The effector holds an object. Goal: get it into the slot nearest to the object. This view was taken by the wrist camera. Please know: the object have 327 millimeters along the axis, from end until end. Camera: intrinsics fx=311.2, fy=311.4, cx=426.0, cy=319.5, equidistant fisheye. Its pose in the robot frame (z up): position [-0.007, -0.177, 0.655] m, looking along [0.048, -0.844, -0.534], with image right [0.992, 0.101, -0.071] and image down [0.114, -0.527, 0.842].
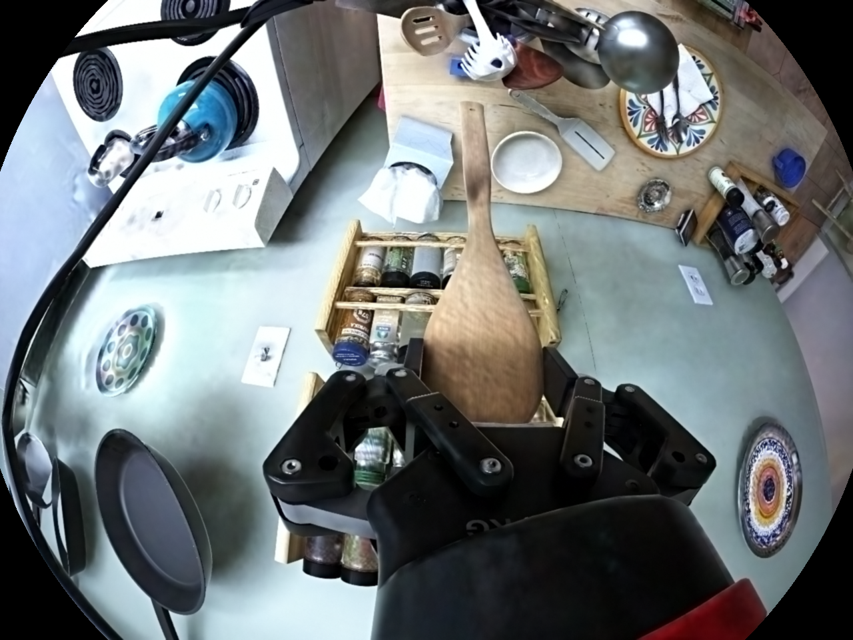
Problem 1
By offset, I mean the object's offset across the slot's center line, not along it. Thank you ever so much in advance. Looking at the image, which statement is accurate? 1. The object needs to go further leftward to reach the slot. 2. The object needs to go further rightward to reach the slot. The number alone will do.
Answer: 2
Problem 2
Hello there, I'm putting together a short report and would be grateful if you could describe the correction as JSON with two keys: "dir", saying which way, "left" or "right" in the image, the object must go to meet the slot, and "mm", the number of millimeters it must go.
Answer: {"dir": "right", "mm": 3.5}
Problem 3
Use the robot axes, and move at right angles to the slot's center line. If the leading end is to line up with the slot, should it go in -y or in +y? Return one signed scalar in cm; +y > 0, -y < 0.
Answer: 0.28
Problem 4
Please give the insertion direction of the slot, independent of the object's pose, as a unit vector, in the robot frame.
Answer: [0.00, 0.00, -1.00]
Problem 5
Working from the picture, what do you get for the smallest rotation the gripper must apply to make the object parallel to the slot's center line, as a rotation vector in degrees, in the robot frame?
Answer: [-7, -1, 0]
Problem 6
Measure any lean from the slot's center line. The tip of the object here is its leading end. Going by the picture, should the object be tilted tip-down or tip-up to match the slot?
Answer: tip-down
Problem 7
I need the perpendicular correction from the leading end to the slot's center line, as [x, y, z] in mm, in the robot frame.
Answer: [3.2, 2.8, 0.0]
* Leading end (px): [471, 104]
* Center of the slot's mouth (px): [467, 66]
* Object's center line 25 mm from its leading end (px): [472, 113]
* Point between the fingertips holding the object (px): [480, 354]
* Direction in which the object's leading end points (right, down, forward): [0.07, -0.90, 0.43]
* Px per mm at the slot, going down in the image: 0.5
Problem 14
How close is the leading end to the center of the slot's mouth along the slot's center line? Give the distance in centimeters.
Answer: Can't tell exactly from nearly end-on: probably 18.70 to 24.70 cm. A side view would help.
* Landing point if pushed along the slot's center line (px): [464, 67]
